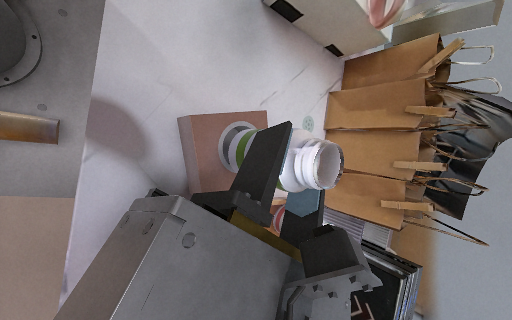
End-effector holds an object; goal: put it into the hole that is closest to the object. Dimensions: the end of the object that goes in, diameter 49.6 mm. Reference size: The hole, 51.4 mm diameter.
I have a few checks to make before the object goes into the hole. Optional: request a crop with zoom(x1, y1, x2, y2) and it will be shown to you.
zoom(200, 70, 390, 260)
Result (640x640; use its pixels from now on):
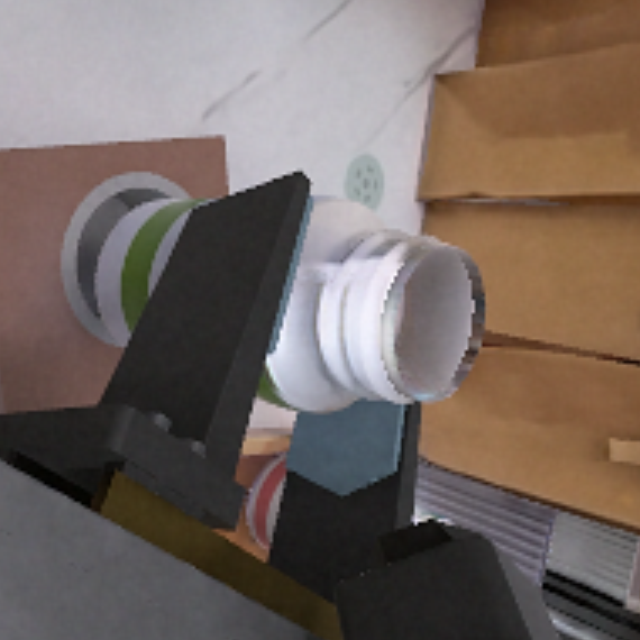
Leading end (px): [161, 279]
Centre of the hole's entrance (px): [142, 261]
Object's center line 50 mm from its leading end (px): [273, 297]
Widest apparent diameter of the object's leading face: 153 px
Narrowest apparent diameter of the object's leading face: 126 px
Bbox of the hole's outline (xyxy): [76, 187, 200, 334]
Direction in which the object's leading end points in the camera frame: [-0.59, -0.12, 0.80]
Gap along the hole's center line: 25 mm
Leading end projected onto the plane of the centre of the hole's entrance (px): [119, 272]
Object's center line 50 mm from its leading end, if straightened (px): [274, 296]
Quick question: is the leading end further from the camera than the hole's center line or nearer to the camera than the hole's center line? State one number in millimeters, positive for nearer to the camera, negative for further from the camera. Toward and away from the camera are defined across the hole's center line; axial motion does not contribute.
+9
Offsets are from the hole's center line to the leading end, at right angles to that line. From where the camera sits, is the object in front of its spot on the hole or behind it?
in front
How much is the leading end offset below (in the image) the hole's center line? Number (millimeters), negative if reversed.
+5
